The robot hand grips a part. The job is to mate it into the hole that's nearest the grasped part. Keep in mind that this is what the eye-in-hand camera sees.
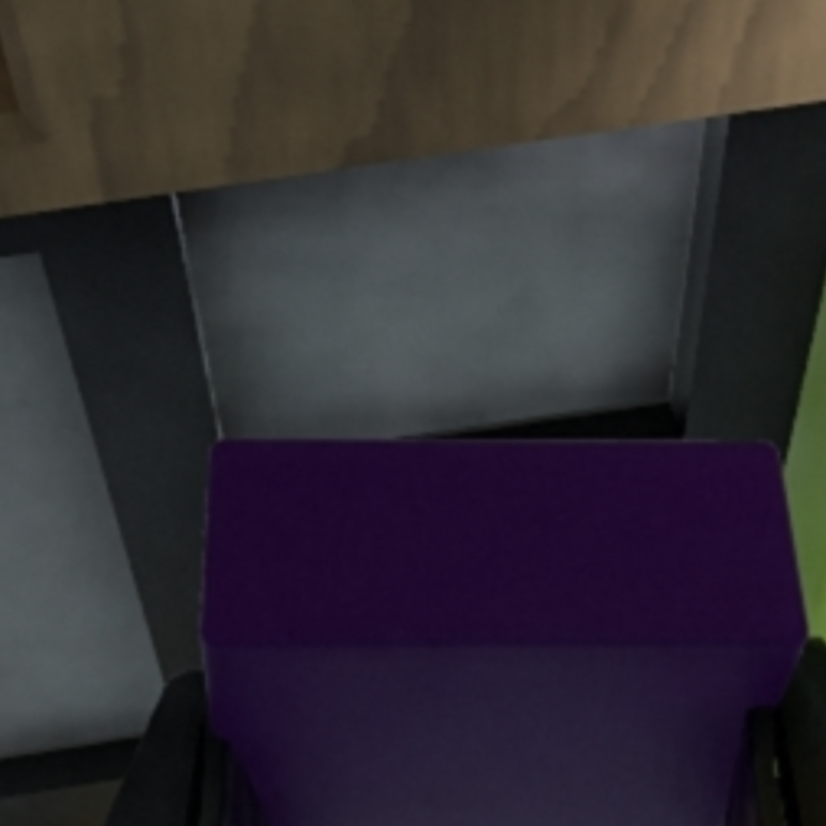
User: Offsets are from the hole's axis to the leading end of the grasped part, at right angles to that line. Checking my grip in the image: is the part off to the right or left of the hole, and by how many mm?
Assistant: Left, 2.1 mm
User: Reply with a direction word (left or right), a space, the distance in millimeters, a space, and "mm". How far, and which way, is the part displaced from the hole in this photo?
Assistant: left 2.1 mm
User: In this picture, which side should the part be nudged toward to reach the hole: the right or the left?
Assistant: It should be nudged toward the right.
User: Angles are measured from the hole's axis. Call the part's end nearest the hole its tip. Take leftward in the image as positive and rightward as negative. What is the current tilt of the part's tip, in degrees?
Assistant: -8°
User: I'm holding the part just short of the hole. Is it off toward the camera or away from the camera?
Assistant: It's off away from the camera.
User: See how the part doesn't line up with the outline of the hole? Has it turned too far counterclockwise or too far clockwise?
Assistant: clockwise
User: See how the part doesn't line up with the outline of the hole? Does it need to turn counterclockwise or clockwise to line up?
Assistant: counterclockwise
